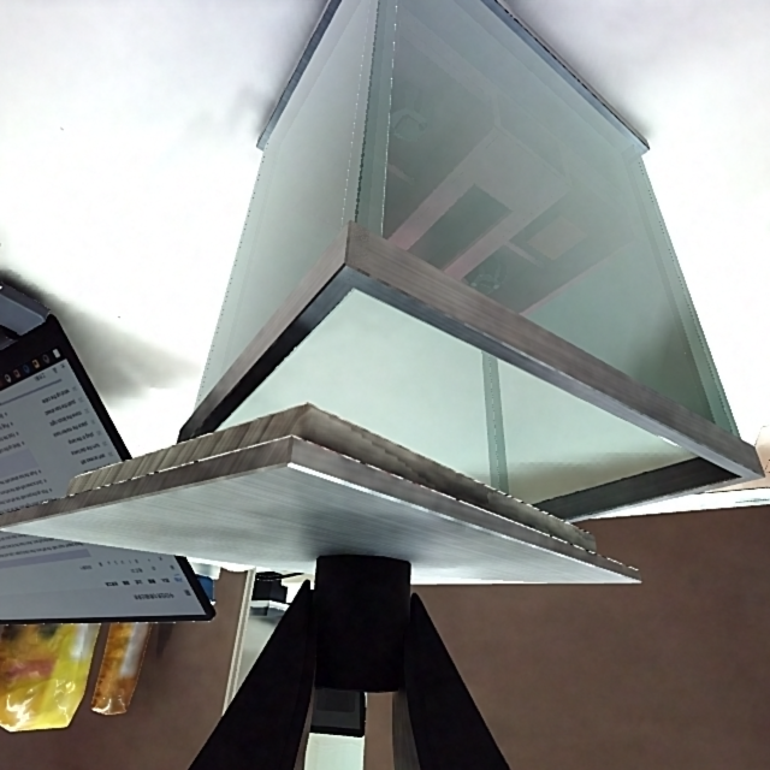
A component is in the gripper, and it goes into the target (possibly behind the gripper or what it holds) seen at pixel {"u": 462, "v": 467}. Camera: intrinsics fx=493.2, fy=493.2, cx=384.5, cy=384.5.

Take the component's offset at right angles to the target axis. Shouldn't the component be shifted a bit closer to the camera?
No

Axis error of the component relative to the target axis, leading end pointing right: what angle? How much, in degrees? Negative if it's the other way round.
1

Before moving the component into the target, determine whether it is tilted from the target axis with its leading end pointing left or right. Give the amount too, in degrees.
Right, 1°

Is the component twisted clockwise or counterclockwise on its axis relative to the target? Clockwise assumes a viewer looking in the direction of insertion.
Clockwise

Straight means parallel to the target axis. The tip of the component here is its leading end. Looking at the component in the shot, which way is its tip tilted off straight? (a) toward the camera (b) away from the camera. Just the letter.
a

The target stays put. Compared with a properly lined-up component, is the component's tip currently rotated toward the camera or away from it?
The tip is rotated 5° toward the camera.
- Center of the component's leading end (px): [366, 508]
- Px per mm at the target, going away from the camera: 1.6
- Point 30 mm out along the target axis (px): [467, 601]
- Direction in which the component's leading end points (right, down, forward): [0.05, -0.90, 0.43]
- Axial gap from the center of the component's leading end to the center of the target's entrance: 11.3 mm
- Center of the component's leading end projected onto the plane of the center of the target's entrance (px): [369, 461]
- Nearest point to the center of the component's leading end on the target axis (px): [464, 513]
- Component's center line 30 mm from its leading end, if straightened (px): [357, 657]
